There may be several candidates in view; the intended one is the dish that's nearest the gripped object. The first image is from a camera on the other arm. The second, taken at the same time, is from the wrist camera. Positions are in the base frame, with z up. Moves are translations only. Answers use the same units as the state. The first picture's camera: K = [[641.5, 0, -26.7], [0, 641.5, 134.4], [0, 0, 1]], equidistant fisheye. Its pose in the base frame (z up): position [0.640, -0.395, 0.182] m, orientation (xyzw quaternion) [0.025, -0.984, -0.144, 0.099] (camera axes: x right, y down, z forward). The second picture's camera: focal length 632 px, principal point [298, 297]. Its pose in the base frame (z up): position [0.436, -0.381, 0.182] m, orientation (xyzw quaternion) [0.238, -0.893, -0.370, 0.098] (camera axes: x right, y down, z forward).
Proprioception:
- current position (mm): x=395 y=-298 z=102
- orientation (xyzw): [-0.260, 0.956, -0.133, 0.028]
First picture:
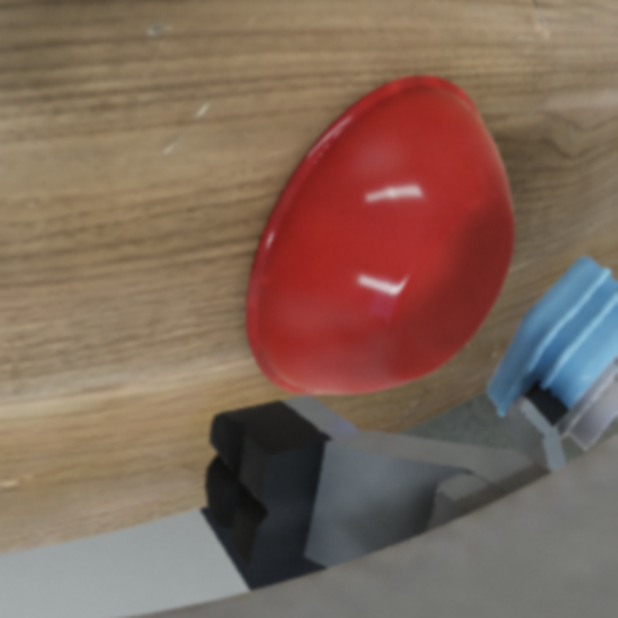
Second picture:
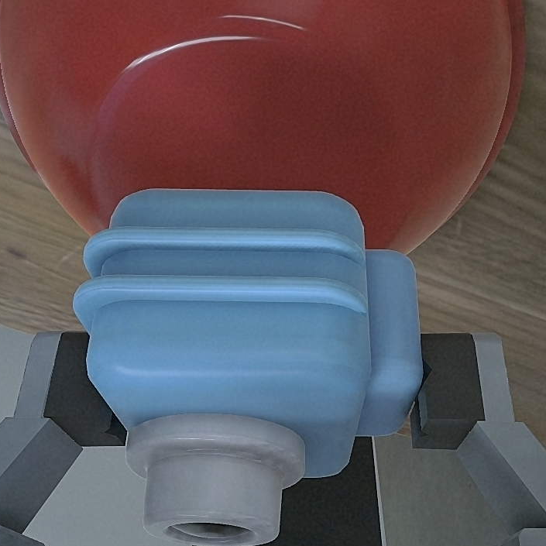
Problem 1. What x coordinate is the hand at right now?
395
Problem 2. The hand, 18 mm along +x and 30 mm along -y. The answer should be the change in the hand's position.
x=18 y=-30 z=0
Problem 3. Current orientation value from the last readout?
[-0.260, 0.956, -0.133, 0.028]
